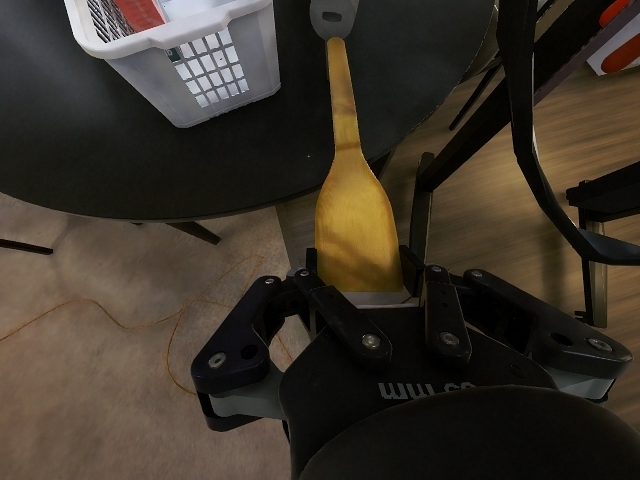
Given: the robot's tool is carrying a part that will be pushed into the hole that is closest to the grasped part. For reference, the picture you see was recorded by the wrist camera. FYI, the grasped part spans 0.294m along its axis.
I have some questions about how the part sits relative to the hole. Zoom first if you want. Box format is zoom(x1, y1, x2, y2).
zoom(270, 0, 370, 100)
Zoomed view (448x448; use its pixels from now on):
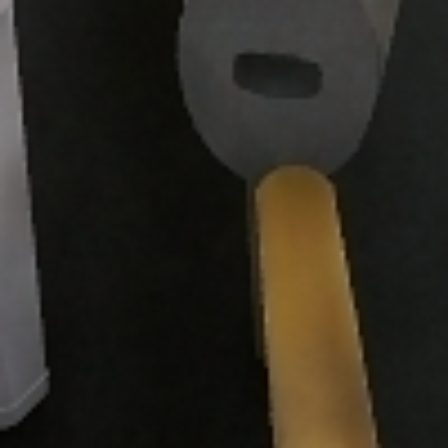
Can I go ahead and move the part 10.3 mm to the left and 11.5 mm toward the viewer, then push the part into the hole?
Not yet. Swing the part's rear end 11° to the left and 12° away from the viewer, pivoting on its leading end. Then make that move, and push it straight in.
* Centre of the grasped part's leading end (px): (292, 180)
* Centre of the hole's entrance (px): (277, 76)
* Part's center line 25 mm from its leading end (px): (298, 237)
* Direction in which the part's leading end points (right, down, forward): [-0.03, -0.93, 0.37]
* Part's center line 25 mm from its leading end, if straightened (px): (274, 252)
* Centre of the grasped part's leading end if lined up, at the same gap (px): (267, 115)
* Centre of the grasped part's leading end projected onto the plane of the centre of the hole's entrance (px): (302, 142)
